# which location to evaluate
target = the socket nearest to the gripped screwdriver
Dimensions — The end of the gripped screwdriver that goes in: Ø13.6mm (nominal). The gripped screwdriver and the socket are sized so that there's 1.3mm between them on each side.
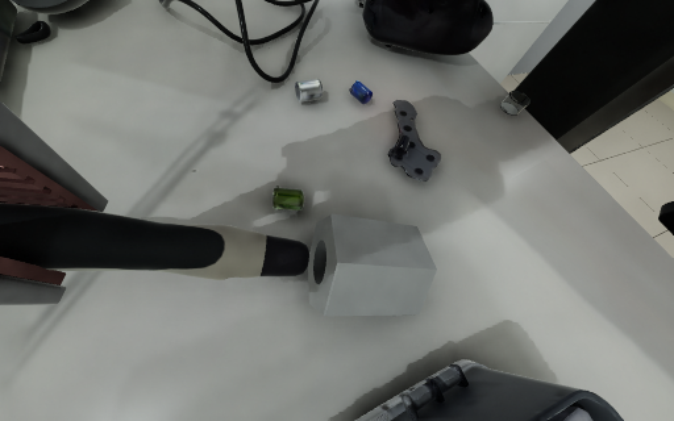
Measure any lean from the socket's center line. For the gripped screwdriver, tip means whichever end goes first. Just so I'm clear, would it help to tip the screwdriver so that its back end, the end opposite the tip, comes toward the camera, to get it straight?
No
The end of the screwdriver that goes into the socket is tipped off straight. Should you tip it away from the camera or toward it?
toward
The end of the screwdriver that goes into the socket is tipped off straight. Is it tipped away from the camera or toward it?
away
